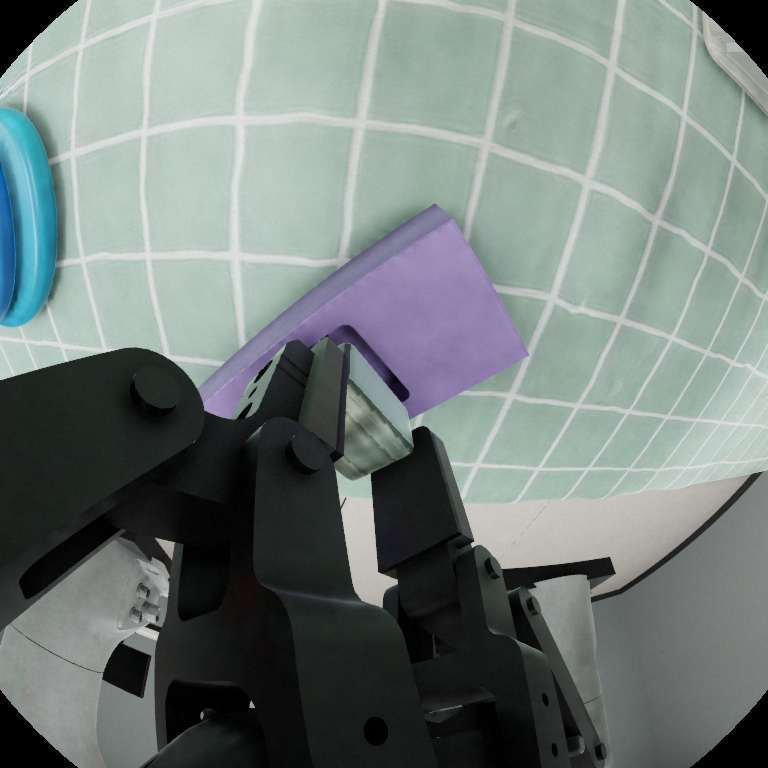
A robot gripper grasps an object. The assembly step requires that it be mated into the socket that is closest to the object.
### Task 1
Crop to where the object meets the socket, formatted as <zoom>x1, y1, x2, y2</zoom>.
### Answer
<zoom>280, 290, 490, 500</zoom>
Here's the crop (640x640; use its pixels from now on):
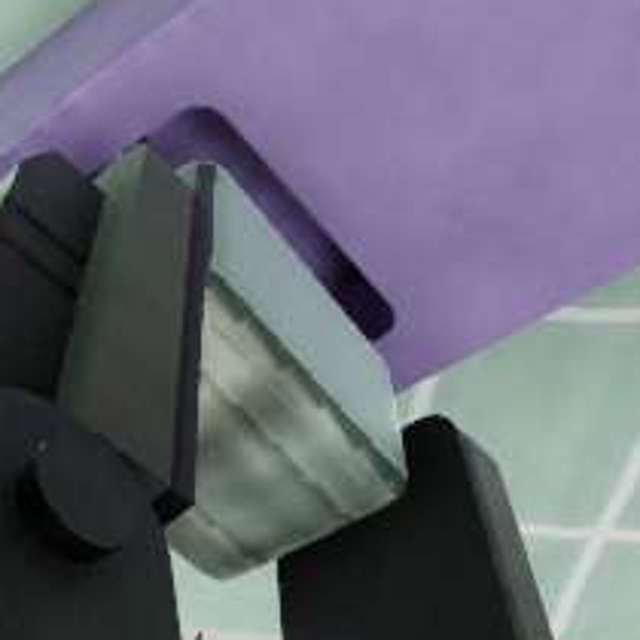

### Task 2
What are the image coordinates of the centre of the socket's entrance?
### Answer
[215, 276]

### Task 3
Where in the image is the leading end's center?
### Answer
[213, 317]

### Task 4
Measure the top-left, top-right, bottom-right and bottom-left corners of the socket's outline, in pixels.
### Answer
[17, 227], [204, 93], [406, 324], [225, 421]

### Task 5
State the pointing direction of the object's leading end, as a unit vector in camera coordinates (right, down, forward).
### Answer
[-0.06, -0.57, 0.82]

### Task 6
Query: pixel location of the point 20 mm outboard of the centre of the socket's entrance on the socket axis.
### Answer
[198, 420]

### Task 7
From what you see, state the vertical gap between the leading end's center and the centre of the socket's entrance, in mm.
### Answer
4

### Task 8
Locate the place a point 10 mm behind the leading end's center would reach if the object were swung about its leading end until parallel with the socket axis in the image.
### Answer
[205, 389]

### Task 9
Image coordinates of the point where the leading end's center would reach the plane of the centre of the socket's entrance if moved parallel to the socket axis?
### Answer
[216, 292]

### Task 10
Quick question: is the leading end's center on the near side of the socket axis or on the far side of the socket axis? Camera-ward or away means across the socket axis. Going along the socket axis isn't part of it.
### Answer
far side

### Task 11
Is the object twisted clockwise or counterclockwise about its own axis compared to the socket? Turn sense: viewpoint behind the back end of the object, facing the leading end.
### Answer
clockwise

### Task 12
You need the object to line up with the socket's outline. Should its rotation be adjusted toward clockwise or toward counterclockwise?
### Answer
It should be adjusted toward counterclockwise.

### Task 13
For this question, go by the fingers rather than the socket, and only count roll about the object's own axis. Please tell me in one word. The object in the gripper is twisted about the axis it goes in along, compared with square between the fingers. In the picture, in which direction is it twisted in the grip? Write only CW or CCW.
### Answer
CW

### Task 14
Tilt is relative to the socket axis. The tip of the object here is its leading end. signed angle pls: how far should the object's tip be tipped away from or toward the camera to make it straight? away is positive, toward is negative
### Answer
-3.3°

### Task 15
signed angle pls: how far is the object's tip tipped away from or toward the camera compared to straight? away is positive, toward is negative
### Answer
+3.3°

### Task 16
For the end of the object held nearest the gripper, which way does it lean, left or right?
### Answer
right

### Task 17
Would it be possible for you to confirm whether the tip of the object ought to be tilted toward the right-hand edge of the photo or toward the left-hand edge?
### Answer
It ought to be tilted toward the right-hand edge.
